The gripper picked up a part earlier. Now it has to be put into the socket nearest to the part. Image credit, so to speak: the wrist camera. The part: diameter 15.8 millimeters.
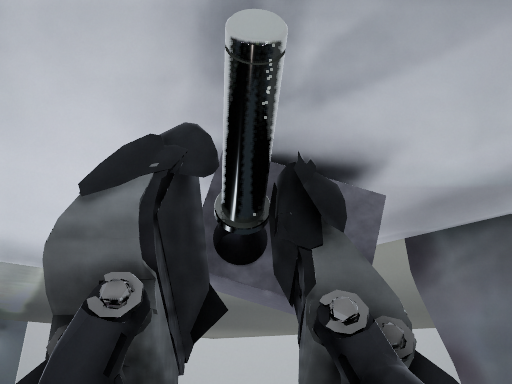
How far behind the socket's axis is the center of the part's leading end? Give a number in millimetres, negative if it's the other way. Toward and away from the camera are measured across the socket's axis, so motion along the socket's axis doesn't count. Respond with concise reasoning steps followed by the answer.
Leading end at (242, 212), socket at (240, 238)
Gap along the axis ≈ 27.4 mm
Pushed straight in, it lands at (238, 238)
Its miss has a component of 0.1 px away from the viewer
Scale that way ≈ 2.9 px/mm
Offset = 0.1 / 2.9 = 0.0 mm
Answer: 0.0
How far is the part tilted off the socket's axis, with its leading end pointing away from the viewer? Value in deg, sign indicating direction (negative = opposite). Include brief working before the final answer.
If it were straight, the part would be seen about 18° from end-on
It's seen about 37° from end-on
Its tail end leans 37 - 18 = 19° away from the viewer, so its leading end points toward the viewer
Answer: -19
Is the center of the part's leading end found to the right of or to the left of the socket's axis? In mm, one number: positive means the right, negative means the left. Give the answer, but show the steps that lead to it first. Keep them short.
Leading end at (242, 212), socket at (240, 238)
Gap along the axis ≈ 27.4 mm
Pushed straight in, it lands at (238, 238)
Its miss has a component of 1.5 px to the left
Scale that way ≈ 2.99 px/mm
Offset = 1.5 / 2.99 = 0.5 mm
Answer: -0.5
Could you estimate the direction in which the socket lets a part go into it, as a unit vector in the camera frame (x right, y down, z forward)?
[-0.07, 0.35, 0.93]
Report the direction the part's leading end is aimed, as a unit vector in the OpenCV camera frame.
[-0.07, 0.64, 0.77]
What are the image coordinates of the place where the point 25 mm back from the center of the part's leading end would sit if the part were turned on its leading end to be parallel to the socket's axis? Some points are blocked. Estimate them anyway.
(247, 178)
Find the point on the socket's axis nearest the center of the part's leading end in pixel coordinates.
(244, 212)
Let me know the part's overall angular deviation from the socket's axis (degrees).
19
